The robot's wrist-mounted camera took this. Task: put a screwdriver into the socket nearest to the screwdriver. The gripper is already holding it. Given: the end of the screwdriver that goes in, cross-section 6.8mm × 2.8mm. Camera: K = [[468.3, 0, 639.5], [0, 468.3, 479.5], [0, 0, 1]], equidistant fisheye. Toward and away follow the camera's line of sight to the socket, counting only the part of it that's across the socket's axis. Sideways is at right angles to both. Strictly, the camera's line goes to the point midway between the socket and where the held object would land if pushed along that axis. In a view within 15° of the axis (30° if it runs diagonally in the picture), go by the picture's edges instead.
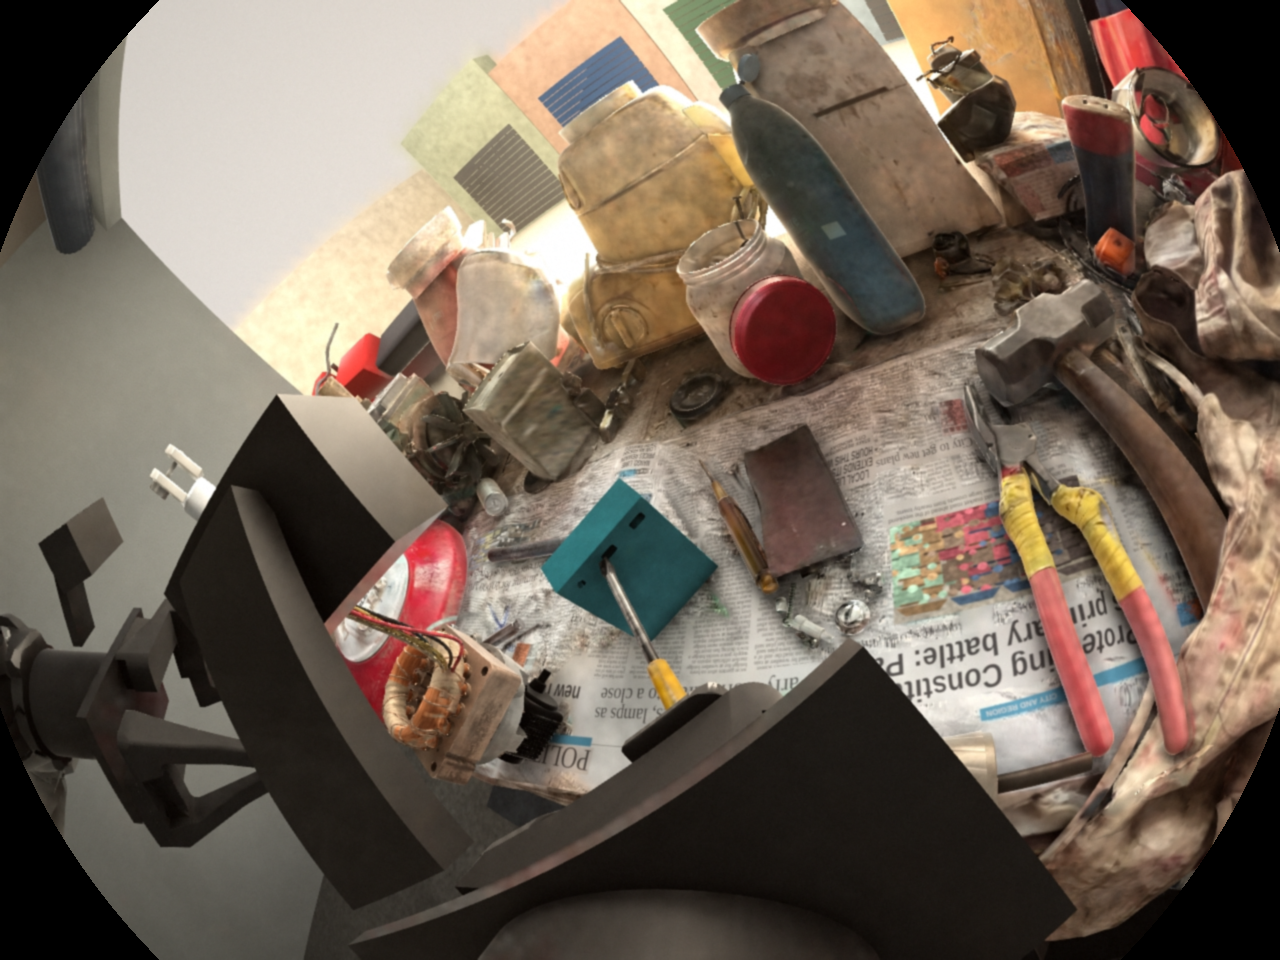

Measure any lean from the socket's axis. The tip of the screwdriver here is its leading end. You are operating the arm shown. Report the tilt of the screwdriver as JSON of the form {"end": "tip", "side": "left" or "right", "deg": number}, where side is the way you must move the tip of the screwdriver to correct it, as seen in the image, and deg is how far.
{"end": "tip", "side": "left", "deg": 7}
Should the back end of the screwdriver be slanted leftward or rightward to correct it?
It should be slanted rightward.
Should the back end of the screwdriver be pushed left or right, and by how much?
Right, 7°
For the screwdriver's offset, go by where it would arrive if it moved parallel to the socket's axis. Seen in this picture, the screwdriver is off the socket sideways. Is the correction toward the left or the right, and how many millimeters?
Toward the right, 4.9 mm
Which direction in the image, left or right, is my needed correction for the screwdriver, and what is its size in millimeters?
Right, 4.9 mm
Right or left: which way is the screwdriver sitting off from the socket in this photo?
left
